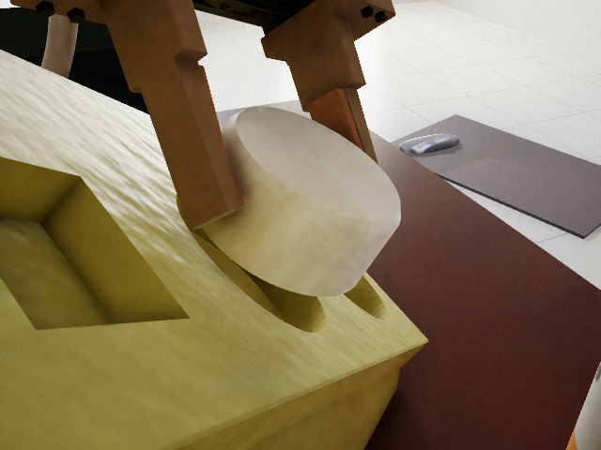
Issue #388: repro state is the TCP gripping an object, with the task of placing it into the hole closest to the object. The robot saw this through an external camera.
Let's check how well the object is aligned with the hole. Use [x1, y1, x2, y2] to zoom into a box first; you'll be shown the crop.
[90, 50, 420, 380]
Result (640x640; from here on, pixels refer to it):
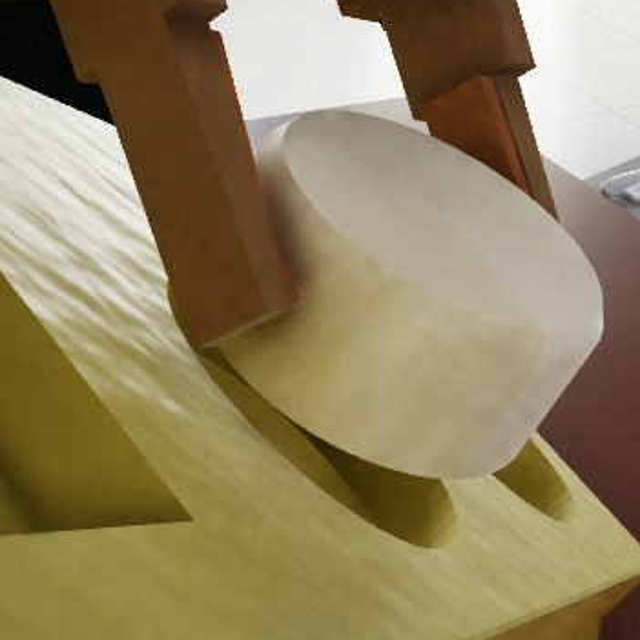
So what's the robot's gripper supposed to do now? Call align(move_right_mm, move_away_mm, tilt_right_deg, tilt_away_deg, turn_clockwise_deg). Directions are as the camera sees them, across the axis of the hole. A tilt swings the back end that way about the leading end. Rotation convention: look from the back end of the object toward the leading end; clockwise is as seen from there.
align(0.6, 5.1, 11, 18, 0)
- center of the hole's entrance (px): [318, 402]
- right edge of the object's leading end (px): [520, 450]
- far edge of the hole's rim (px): [350, 369]
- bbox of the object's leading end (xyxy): [196, 232, 525, 479]
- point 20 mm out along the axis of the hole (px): [412, 306]
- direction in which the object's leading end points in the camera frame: [-0.46, 0.75, 0.48]
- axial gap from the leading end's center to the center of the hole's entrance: 12.3 mm
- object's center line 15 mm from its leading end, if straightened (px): [441, 270]
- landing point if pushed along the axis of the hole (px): [308, 407]
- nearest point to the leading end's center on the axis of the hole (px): [376, 343]
